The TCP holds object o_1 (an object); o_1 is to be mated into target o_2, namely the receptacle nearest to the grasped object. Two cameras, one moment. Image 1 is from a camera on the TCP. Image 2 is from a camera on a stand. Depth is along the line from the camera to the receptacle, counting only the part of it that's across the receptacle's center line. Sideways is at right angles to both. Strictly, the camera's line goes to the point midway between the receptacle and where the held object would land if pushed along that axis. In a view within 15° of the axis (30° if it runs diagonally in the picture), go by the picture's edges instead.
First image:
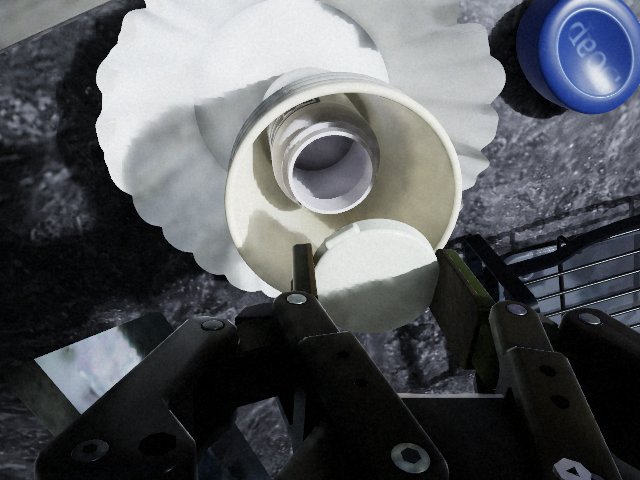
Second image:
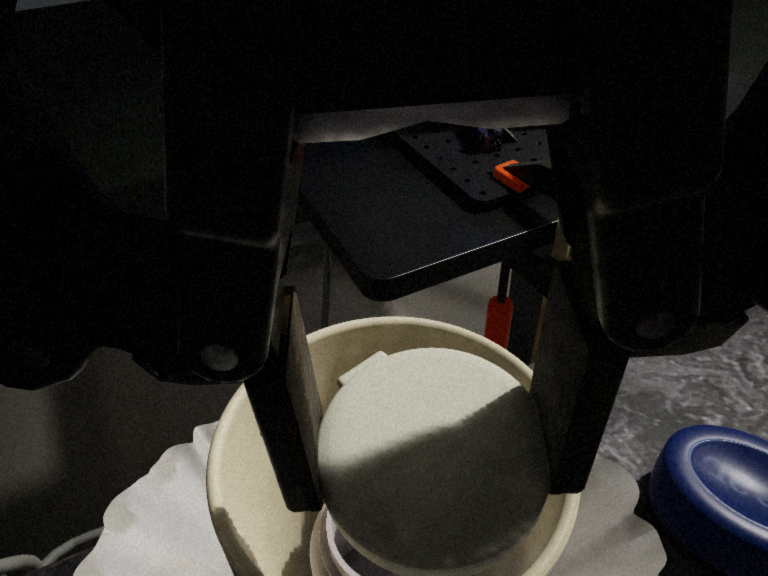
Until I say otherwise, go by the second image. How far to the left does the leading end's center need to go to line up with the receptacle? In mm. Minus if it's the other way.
8
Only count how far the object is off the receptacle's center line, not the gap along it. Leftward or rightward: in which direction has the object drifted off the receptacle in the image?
Rightward
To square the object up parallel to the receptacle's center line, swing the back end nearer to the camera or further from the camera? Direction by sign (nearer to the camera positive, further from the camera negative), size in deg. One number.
-7.5
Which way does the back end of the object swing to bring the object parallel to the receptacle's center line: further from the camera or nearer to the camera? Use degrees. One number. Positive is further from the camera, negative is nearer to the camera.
7.5
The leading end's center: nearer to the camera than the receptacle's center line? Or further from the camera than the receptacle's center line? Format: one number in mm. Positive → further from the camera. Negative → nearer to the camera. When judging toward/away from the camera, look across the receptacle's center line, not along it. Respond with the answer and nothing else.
-17
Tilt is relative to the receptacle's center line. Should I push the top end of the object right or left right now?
Right
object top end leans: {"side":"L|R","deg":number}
{"side":"L","deg":2.1}
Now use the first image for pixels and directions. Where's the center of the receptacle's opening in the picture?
(346, 206)
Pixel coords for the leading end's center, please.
(372, 272)
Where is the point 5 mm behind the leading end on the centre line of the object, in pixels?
(374, 281)
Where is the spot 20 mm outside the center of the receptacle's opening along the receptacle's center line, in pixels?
(356, 229)
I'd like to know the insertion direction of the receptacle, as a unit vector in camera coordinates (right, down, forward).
[-0.11, -0.44, 0.89]
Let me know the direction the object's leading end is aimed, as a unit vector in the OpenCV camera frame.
[-0.06, -0.55, 0.83]
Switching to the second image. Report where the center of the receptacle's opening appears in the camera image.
(392, 441)
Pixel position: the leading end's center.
(432, 460)
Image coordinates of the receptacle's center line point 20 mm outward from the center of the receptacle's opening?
(390, 385)
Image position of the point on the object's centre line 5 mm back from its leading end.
(432, 448)
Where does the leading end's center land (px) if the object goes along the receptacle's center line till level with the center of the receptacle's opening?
(430, 508)
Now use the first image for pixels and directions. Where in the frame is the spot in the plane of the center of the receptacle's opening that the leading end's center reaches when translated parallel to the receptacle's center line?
(363, 248)
